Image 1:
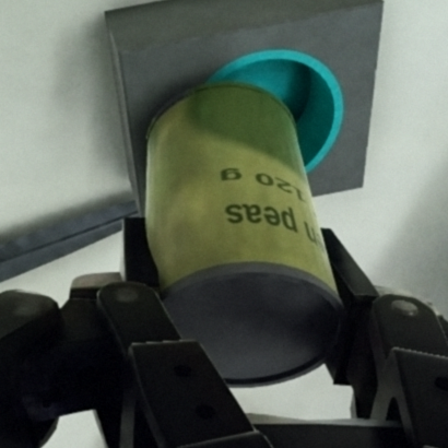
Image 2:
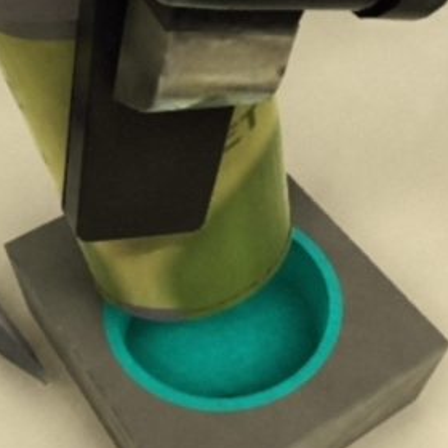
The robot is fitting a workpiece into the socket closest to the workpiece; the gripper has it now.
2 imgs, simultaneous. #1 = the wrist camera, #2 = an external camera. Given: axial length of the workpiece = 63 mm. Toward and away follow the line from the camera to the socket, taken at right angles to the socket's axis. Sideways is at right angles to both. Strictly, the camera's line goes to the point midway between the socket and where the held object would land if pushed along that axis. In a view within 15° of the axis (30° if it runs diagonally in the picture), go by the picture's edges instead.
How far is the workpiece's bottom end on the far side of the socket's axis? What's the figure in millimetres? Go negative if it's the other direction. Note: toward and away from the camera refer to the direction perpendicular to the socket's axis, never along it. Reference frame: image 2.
12
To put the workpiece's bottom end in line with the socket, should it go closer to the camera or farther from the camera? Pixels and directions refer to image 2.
Closer
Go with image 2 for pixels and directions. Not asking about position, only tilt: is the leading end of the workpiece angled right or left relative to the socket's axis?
Right
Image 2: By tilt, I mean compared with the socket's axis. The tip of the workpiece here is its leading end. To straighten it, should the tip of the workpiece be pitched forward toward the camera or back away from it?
The tip should be pitched back away from the camera.
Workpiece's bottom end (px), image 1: [220, 144]
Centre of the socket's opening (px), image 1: [262, 127]
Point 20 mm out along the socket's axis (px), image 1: [286, 167]
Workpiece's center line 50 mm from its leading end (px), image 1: [240, 288]
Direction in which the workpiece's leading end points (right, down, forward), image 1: [0.04, -0.67, 0.74]
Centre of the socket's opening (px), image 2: [222, 300]
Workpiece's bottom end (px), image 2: [189, 237]
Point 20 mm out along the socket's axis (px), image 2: [225, 242]
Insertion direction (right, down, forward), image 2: [0.00, 0.51, 0.86]
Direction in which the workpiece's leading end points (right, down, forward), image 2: [0.18, 0.59, 0.79]
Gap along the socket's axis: 5 mm
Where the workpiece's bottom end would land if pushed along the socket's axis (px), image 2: [189, 252]
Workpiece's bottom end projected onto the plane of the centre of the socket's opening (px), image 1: [215, 134]
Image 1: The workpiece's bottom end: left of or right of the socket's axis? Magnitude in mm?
Left, 13 mm
